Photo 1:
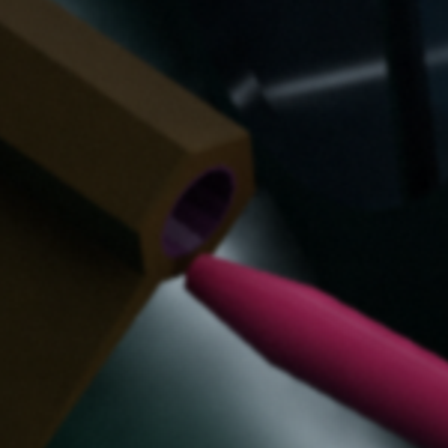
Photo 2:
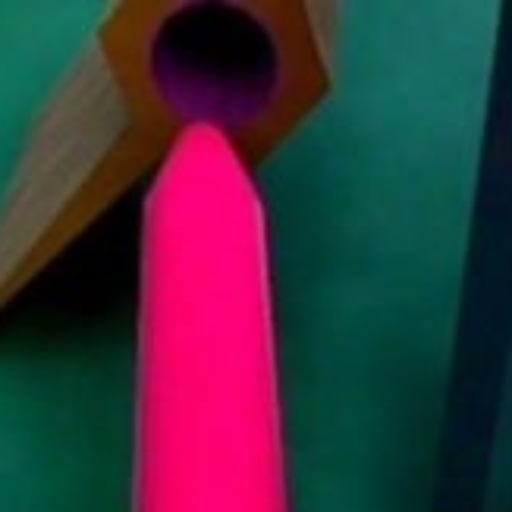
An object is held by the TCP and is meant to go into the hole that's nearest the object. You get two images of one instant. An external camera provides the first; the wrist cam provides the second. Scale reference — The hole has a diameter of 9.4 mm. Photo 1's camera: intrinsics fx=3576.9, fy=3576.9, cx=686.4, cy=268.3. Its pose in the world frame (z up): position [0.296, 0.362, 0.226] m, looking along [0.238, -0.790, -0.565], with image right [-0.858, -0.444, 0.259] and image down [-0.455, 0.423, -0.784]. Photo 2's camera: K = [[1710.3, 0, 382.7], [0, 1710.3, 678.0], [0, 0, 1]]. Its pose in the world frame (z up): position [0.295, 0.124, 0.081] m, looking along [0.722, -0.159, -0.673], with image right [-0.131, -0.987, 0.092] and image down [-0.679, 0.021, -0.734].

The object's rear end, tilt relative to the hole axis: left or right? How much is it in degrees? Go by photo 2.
5° right
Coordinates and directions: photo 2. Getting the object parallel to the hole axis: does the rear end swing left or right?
left
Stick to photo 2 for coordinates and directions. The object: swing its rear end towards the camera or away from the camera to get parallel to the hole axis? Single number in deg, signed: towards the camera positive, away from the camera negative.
-3
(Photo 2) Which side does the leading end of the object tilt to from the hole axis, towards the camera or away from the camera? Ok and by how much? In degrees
3° away
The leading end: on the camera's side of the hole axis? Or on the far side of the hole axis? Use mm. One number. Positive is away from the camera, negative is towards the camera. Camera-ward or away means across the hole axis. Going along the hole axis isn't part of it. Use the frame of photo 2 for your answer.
5.8
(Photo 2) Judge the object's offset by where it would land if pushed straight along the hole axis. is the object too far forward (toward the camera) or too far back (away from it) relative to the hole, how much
too far back, 5.8 mm
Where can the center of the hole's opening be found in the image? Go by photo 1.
(198, 211)
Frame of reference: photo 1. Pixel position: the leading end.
(196, 272)
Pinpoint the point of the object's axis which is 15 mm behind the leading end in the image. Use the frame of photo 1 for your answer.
(325, 344)
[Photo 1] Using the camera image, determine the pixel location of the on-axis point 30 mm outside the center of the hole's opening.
(441, 378)
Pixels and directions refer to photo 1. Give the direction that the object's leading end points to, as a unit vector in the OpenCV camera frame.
[-0.84, -0.45, 0.29]
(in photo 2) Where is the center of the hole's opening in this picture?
(214, 64)
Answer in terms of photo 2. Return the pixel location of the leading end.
(201, 148)
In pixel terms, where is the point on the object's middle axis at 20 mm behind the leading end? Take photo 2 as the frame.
(204, 276)
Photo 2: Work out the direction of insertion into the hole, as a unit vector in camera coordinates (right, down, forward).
[0.01, -0.67, 0.74]
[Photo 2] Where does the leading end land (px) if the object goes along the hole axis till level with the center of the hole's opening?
(203, 138)
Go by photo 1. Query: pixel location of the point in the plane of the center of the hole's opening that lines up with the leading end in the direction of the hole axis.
(182, 262)
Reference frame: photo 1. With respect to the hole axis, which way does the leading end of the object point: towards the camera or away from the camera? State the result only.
towards
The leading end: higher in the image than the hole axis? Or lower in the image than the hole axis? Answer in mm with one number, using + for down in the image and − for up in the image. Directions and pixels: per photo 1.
4.8
